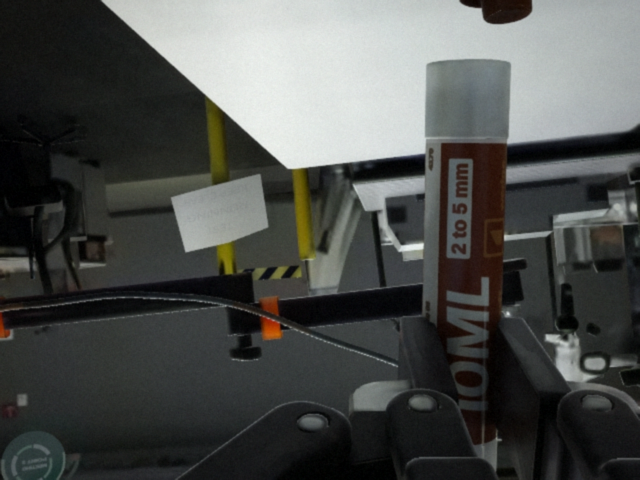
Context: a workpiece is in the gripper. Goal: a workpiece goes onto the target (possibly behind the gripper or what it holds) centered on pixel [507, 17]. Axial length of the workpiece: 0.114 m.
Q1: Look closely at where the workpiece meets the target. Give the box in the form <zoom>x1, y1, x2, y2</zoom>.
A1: <zoom>280, 0, 590, 310</zoom>
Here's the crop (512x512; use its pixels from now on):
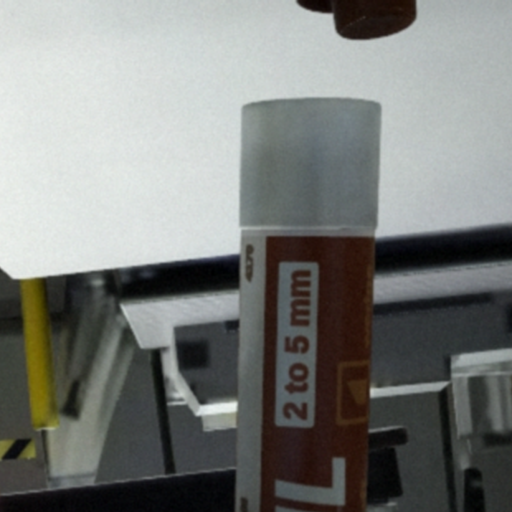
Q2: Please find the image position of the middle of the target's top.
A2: (376, 28)
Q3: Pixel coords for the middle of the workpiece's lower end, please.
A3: (310, 105)
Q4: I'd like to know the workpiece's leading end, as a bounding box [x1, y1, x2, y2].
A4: [241, 96, 381, 112]
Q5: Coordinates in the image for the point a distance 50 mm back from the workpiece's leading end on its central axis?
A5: (300, 485)
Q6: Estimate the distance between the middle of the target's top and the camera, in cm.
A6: 16.7 cm
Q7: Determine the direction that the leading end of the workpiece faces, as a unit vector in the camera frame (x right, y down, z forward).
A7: [0.00, -0.99, -0.12]
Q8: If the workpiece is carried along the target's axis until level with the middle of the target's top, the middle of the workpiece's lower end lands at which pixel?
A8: (304, 49)
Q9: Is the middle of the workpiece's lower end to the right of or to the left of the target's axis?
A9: left
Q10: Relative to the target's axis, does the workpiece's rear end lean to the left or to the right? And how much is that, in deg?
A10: left, 8°
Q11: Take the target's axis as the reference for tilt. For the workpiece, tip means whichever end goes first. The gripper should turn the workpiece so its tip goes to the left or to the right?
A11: So the tip goes to the left.
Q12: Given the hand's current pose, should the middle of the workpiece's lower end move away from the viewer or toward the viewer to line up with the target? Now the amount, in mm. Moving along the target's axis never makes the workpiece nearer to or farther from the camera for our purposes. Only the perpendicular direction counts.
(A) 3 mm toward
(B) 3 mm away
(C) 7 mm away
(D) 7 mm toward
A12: A
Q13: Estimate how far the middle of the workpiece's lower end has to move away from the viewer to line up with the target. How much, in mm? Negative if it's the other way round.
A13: -3
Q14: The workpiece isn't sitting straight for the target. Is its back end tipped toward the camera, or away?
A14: Away
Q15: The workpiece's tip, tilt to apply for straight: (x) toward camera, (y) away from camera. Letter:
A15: y
